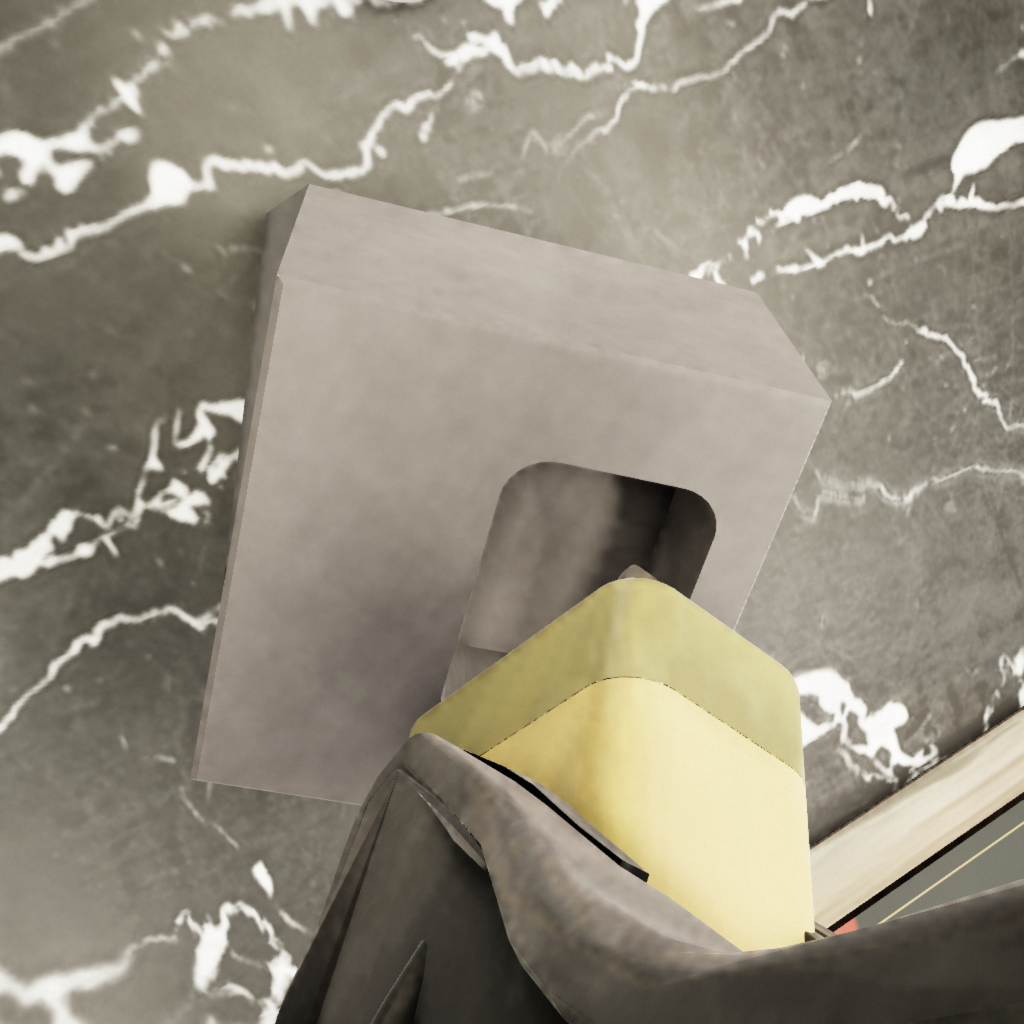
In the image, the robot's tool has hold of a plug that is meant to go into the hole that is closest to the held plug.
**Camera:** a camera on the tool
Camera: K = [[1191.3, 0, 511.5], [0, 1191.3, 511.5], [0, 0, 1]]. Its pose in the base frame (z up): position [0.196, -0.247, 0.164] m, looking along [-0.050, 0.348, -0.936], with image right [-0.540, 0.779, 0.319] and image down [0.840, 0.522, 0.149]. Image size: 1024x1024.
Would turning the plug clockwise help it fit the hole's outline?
No.

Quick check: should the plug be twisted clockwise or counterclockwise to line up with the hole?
counterclockwise

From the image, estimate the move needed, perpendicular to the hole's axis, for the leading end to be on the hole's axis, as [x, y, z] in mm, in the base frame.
[6.6, 1.9, -3.1]

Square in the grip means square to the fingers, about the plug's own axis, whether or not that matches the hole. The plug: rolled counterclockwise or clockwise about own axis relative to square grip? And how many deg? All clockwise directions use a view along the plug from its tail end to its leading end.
Clockwise, 7°

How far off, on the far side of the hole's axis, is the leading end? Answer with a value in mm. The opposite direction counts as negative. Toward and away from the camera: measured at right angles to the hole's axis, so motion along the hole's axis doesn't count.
-6

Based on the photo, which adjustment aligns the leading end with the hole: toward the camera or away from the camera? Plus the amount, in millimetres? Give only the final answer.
Away, 6 mm

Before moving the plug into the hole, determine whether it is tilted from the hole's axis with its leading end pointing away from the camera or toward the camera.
Toward

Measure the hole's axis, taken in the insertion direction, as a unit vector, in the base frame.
[-0.43, 0.00, -0.90]

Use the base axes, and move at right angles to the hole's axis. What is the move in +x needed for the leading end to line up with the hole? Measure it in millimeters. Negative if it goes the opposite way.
7

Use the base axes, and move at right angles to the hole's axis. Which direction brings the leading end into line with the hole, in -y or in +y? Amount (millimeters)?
+y, 2 mm

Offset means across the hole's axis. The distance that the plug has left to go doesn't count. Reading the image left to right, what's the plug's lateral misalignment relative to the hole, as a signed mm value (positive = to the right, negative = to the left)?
+4 mm

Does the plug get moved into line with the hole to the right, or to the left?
left

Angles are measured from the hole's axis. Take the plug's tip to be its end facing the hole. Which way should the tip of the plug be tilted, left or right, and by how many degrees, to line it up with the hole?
Left, 13 degrees

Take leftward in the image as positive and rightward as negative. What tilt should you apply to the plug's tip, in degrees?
13°

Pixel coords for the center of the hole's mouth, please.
[573, 617]

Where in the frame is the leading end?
[605, 599]

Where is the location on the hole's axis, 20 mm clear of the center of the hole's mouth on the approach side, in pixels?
[591, 719]

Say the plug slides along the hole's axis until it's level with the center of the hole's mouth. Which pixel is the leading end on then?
[599, 571]

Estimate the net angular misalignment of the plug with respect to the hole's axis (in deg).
16°
